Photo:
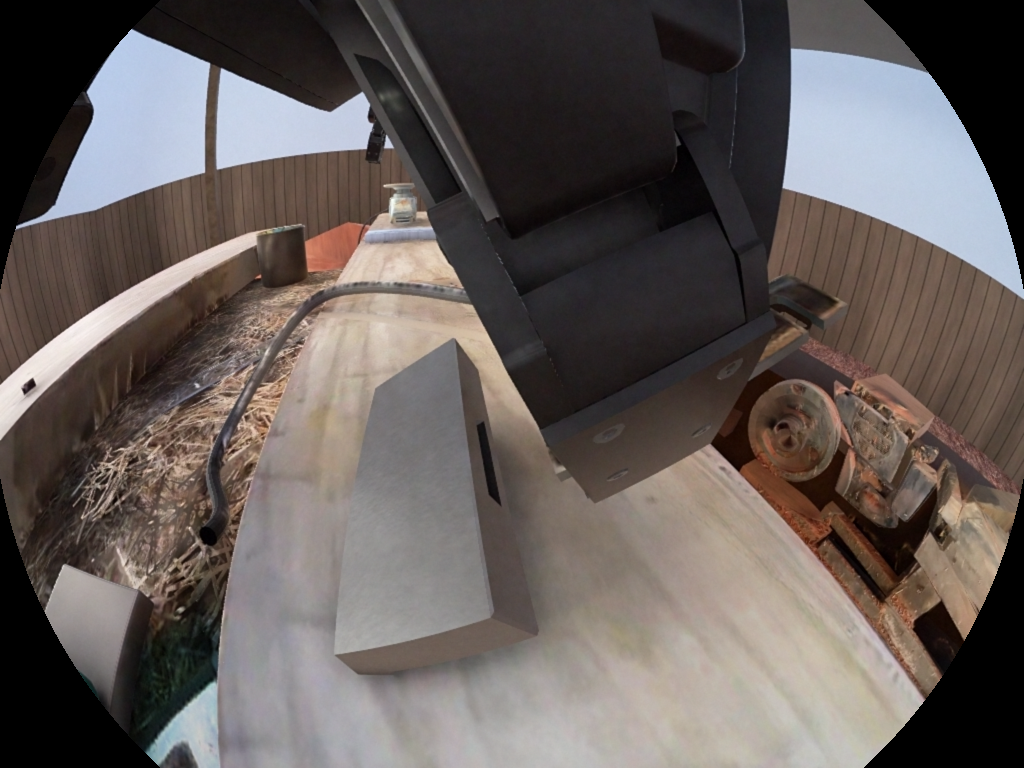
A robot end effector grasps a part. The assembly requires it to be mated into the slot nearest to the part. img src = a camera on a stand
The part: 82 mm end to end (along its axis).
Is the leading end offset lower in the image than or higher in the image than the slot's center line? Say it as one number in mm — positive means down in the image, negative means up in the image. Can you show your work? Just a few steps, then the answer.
Leading end at x=543, y=435, slot at x=486, y=453
Gap along the axis ≈ 13.1 mm
Pushed straight in, it lands at x=492, y=462
Its miss has a component of 11.2 px down in the image
Scale that way ≈ 4.4 px/mm
Offset = 11.2 / 4.4 = 2.5 mm
Answer: 2.5

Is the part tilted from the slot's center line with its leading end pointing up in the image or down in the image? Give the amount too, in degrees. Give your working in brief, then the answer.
Leading end at x=543, y=435
50 mm back along its center line: x=730, y=335
If it were straight, that would be at x=726, y=326
The difference has a component of 10.5 px down in the image
At about 4.26 px/mm, that's 10.5 / 4.26 = 2.5 mm
Its back end leans asin(2.5 / 50) = 3° that way, so its leading end points up in the image
Answer: Up, 3°

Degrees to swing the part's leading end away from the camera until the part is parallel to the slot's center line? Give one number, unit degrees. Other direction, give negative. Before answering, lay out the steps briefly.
If it were straight, the part would be seen about 83° from end-on
It's seen about 84° from end-on
Its back end leans 84 - 83 = 1° away from the camera, so its leading end points toward the camera
Answer: 1

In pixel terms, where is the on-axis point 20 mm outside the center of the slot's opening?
x=564, y=409

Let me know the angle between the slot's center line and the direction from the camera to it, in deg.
74°

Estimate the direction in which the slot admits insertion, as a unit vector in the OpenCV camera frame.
[-0.86, 0.50, 0.12]
